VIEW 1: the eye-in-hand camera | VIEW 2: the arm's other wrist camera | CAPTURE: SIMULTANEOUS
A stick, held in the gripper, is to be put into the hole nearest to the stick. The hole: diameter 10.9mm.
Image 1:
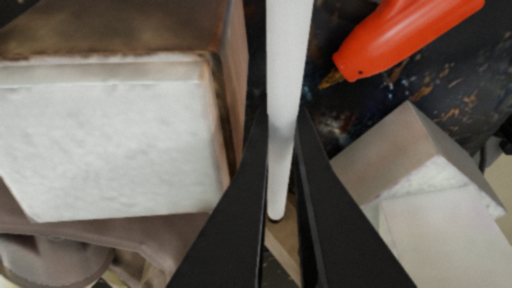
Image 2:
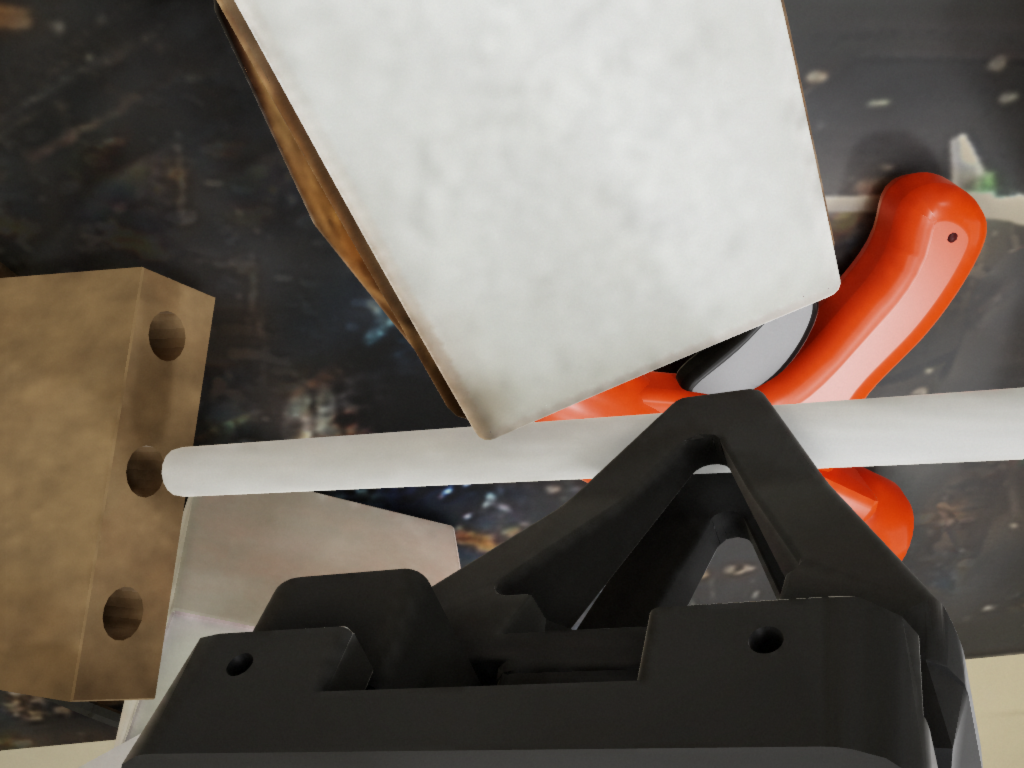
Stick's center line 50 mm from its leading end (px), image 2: [378, 460]
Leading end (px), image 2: [178, 472]
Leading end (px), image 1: [275, 212]
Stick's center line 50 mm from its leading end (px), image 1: [277, 186]
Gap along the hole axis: 9.5 mm
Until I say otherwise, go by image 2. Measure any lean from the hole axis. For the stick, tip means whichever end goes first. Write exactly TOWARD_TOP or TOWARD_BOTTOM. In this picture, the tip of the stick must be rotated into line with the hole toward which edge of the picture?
TOWARD_TOP
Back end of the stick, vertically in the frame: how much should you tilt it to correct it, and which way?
3.9°, down
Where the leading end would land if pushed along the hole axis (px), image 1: [274, 215]
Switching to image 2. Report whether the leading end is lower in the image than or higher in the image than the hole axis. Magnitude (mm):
Higher, 0.1 mm
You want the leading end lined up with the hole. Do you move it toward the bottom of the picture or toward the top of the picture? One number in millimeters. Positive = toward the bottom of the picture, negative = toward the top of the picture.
0.1
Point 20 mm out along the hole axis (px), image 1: [277, 208]
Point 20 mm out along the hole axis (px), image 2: [217, 473]
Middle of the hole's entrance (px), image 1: [275, 215]
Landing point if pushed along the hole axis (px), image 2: [145, 471]
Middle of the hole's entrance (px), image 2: [145, 471]
